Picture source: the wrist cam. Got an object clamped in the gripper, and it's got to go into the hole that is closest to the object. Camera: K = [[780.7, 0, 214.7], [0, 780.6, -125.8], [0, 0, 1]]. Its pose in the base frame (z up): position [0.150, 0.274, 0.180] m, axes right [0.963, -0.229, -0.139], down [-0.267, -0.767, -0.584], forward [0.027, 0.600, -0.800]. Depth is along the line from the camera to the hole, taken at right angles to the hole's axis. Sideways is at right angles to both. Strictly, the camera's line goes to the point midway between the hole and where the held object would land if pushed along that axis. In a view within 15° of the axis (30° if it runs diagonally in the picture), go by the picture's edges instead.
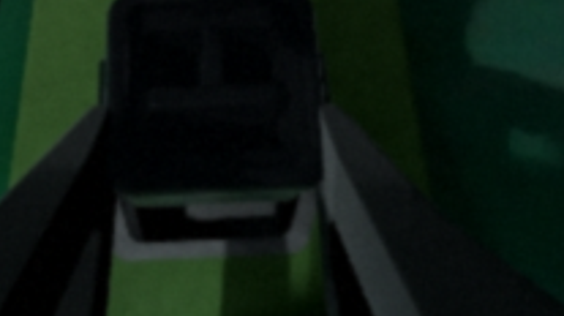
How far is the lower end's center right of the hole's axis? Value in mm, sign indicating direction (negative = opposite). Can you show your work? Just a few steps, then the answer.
Lower end at (210, 119), hole at (208, 157)
Gap along the axis ≈ 22.0 mm
Pushed straight in, it lands at (227, 158)
Its miss has a component of 17.0 px right
Scale that way ≈ 5.42 px/mm
Offset = 17.0 / 5.42 = 3.1 mm
Answer: 3.1
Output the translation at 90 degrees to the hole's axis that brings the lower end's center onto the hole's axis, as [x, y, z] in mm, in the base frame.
[-3.5, 1.2, 0.0]
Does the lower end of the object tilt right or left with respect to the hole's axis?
Left
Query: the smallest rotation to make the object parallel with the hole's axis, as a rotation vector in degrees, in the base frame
[-8, -8, 0]
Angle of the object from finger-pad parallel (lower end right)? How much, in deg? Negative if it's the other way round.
-2
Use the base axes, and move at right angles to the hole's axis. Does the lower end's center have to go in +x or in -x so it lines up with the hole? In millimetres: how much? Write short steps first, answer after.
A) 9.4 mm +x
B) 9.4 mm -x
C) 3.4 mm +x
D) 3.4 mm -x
Move right ≈ -3.1 mm, along [0.98, 0.20, 0.00]
Move away from the camera ≈ 1.9 mm, along [-0.20, 0.98, 0.00]
x: -3.1 × 0.98 + 1.9 × -0.2 = -3.4 mm
Answer: D
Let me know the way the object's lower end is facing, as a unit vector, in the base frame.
[-0.14, 0.14, -0.98]
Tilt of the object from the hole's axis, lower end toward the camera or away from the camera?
Away
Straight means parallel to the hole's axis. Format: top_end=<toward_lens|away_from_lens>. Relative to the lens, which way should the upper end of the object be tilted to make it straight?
top_end=away_from_lens
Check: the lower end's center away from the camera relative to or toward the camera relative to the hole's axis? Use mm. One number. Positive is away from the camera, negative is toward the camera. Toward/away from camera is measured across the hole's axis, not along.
-1.9
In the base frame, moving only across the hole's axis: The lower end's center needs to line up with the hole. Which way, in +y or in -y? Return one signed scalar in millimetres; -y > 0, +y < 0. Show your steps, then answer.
Move right ≈ -3.1 mm, along [0.98, 0.20, 0.00]
Move away from the camera ≈ 1.9 mm, along [-0.20, 0.98, 0.00]
y: -3.1 × 0.2 + 1.9 × 0.98 = 1.2 mm
Answer: -1.2
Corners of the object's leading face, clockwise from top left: (127, 45), (286, 39), (302, 200), (125, 209)
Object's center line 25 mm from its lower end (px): (214, 77)
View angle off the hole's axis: 18°
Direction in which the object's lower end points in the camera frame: [-0.03, 0.50, 0.86]
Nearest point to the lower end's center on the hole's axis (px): (188, 118)
